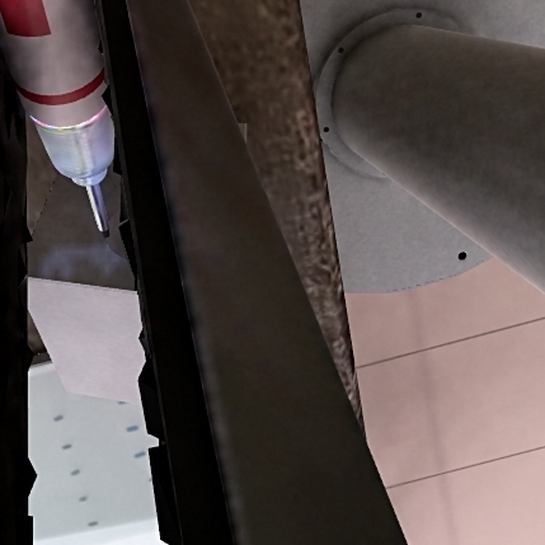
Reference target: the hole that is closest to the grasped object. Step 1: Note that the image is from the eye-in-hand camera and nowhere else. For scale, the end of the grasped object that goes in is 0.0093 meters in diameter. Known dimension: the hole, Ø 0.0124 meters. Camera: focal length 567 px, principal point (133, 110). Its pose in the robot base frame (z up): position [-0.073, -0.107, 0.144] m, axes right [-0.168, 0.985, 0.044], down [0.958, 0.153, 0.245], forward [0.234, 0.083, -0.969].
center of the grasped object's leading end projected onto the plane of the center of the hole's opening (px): (111, 254)

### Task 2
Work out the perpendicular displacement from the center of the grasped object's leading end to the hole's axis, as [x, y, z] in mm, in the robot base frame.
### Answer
[-3.5, 4.7, -3.6]

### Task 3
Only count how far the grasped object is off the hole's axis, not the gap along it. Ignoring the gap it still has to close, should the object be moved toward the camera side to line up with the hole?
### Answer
No

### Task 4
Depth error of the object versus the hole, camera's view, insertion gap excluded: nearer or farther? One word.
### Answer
nearer
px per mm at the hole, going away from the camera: 4.6
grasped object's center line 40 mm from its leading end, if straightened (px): (55, 31)
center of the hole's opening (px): (140, 230)

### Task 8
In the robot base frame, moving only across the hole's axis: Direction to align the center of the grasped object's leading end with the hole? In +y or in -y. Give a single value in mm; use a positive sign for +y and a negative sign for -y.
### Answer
4.7
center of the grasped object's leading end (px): (106, 235)
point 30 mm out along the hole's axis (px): (116, 101)

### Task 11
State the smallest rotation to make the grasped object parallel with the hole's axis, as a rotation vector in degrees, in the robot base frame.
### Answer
[3, -9, 1]
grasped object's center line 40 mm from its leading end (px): (61, 69)
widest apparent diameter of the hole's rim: 70 px
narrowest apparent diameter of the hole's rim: 57 px

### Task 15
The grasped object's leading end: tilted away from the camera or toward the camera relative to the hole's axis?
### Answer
away

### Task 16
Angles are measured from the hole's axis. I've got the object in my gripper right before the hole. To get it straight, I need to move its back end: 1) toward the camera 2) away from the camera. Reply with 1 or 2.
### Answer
2
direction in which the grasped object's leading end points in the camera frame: [0.09, 0.63, 0.77]
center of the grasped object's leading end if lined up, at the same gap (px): (136, 210)
